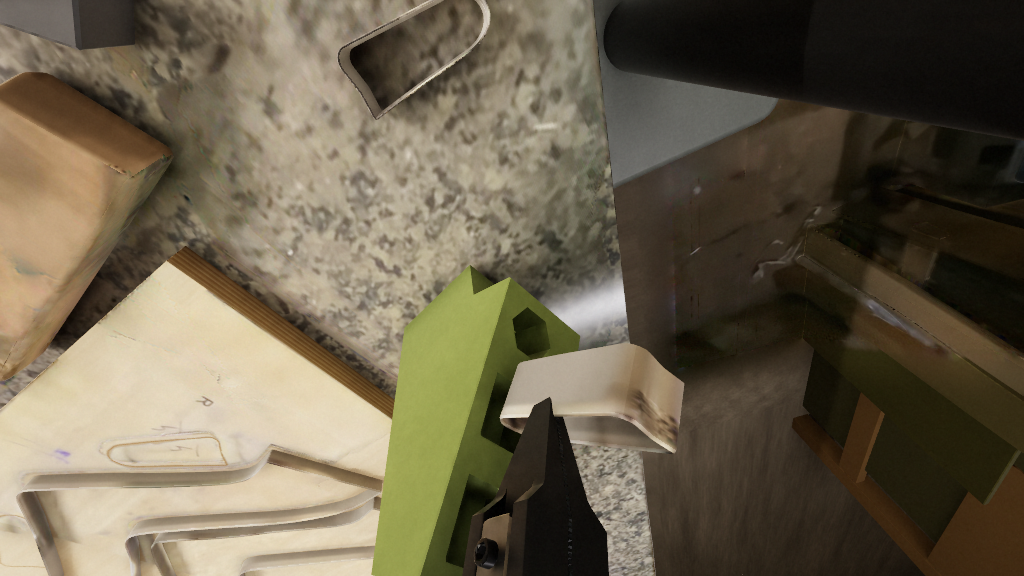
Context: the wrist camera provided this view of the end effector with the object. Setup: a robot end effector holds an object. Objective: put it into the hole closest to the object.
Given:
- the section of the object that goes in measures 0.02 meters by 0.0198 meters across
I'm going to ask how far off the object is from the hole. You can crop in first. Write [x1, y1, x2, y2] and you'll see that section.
[430, 260, 680, 510]
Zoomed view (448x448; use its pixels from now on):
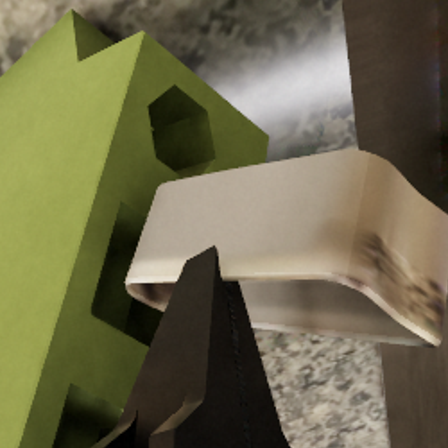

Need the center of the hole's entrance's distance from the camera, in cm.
15.5 cm

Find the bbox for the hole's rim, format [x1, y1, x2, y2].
[89, 200, 198, 362]

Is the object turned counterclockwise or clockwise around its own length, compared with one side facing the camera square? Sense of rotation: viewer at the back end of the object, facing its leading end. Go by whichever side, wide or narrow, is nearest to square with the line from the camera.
clockwise

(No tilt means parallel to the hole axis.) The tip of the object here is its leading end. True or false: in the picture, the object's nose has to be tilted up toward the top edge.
False

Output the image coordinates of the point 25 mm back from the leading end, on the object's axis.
(246,250)

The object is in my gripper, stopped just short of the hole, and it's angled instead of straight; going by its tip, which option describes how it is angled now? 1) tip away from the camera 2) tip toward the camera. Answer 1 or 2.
1

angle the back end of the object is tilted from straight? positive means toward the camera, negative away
+6°

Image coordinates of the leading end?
(153,252)

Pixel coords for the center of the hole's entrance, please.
(148,280)

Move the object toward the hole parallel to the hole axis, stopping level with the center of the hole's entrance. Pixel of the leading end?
(144,254)
